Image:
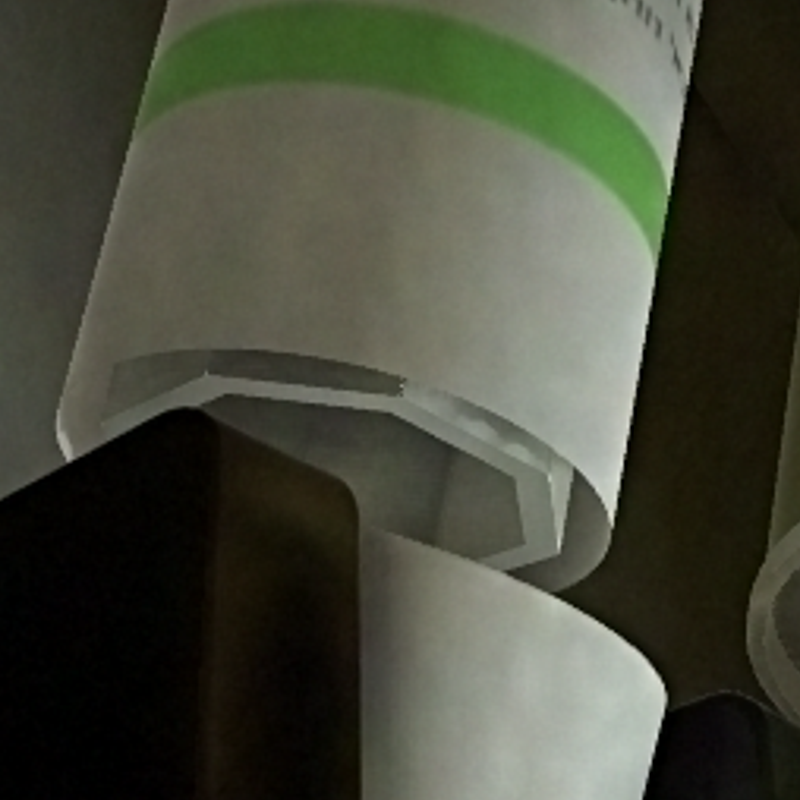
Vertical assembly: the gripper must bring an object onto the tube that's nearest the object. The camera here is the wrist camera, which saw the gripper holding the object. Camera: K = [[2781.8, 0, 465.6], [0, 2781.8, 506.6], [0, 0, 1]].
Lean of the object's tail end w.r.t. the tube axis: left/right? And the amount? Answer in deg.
left, 4°
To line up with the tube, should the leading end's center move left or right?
left
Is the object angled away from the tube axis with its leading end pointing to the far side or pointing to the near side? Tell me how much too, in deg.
near side, 7°
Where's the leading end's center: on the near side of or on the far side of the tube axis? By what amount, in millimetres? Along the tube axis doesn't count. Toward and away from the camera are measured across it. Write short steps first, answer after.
Leading end at (359, 616), tube at (333, 490)
Gap along the axis ≈ 7.6 mm
Pushed straight on, it lands at (395, 436)
Its miss has a component of 64.3 px to the near side
Scale that way ≈ 10.36 px/mm
Offset = 64.3 / 10.36 = 6.2 mm
Answer: near side, 6.2 mm
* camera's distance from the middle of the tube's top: 11.4 cm
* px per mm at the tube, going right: 24.5
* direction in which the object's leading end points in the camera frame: [0.25, -0.92, 0.30]
